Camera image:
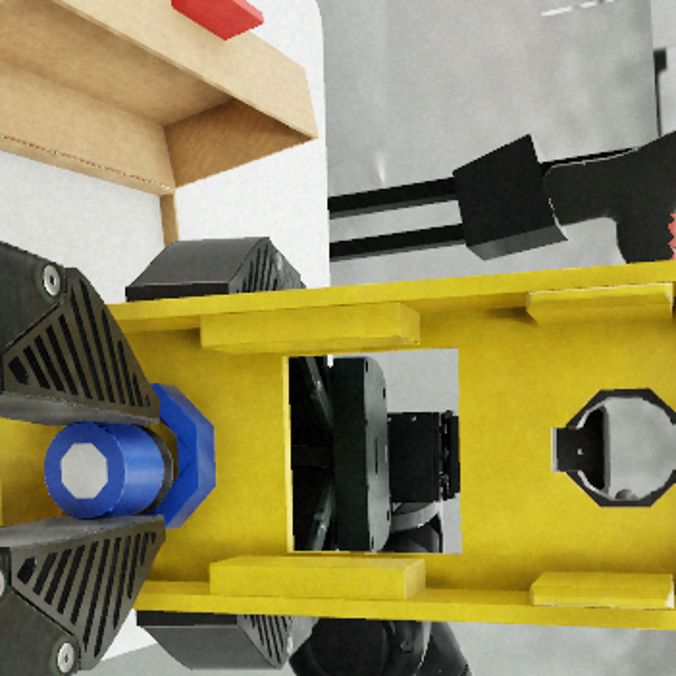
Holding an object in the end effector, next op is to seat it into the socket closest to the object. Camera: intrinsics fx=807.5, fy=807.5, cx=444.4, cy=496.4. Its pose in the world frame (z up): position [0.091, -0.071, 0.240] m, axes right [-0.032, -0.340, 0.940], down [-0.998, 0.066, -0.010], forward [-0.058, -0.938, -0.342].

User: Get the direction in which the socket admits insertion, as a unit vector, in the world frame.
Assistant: [0.00, -1.00, -0.09]

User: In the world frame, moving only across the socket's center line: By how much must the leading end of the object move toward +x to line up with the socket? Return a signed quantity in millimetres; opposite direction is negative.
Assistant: 3.0

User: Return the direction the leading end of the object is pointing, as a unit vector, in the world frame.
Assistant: [-0.01, -1.00, -0.07]

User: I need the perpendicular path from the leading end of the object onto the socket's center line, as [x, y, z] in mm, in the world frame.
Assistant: [3.0, 0.2, -2.0]

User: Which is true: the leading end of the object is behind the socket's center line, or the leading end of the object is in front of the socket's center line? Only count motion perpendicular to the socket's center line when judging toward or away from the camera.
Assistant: in front

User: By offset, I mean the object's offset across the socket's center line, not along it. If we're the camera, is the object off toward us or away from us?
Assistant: toward us

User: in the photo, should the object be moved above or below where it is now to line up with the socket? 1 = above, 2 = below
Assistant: 1
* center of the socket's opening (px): (133, 457)
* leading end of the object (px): (139, 469)
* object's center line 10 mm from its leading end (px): (112, 470)
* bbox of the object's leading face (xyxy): [103, 426, 176, 511]
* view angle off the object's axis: 36°
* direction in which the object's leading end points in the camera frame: [0.27, -0.05, 0.96]
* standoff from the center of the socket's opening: 0.6 mm
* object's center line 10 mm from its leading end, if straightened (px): (112, 470)
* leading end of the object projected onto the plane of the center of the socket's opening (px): (141, 469)
